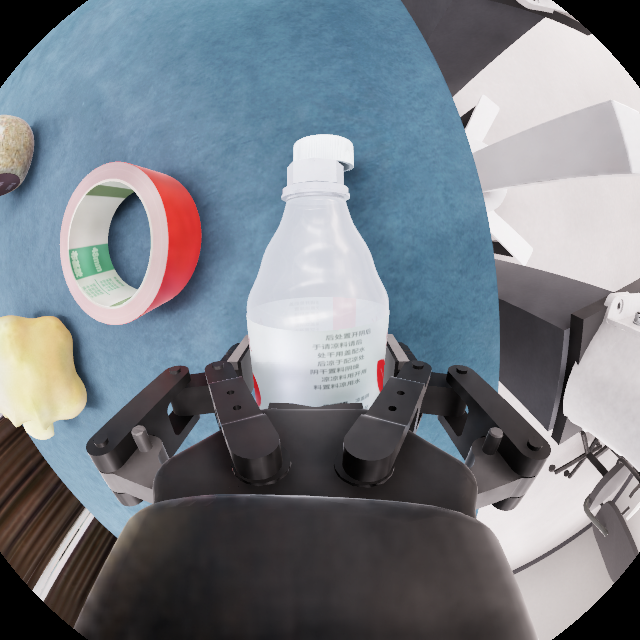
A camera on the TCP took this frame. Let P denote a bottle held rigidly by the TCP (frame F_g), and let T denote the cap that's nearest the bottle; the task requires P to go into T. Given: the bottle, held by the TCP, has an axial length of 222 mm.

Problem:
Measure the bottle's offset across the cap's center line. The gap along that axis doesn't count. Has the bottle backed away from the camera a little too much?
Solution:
No
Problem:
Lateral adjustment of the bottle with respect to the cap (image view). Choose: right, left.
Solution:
Right
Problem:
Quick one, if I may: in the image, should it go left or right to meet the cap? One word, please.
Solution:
right
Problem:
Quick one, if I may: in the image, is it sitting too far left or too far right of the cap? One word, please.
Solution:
left
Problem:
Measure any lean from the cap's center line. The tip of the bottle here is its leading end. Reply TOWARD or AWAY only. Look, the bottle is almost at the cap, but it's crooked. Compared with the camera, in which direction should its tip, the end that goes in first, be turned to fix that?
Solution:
TOWARD
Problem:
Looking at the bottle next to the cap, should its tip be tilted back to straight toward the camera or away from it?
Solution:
Its tip should be tilted back toward the camera.
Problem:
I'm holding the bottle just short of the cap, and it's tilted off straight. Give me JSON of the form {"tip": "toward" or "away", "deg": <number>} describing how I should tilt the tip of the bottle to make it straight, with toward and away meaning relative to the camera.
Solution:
{"tip": "toward", "deg": 3}
